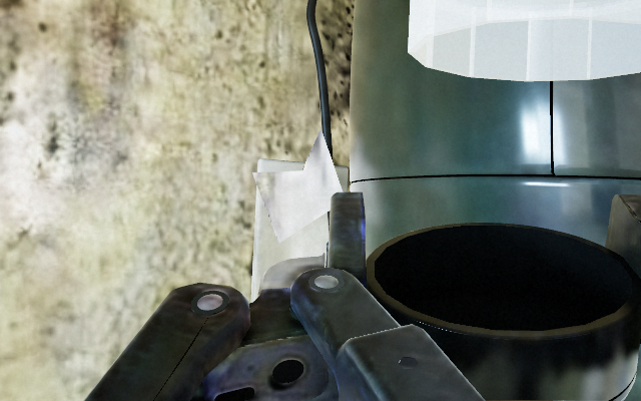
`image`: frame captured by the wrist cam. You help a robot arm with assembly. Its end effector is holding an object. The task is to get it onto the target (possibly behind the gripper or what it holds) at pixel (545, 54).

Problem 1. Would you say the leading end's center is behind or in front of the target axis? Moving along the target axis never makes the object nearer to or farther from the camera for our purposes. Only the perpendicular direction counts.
Behind

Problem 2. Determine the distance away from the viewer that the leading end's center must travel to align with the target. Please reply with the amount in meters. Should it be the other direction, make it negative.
-0.0168

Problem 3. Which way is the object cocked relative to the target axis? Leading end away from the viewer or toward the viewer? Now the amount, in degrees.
Toward, 21 deg

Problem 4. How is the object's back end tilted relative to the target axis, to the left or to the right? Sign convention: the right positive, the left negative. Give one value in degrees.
-1

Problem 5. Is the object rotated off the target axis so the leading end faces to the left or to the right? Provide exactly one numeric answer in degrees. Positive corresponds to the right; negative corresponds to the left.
+1

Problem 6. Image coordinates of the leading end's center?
[498, 269]

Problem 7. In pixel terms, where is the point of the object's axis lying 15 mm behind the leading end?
[495, 335]

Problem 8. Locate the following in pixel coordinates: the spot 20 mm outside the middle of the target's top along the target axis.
[541, 165]

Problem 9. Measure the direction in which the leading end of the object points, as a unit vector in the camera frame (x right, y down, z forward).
[-0.03, -0.95, -0.33]

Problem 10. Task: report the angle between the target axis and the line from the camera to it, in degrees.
77 deg

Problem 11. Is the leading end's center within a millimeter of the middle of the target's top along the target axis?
No

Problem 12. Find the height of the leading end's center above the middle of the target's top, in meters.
0.0398 m

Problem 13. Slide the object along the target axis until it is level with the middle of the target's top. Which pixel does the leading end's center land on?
[506, 74]
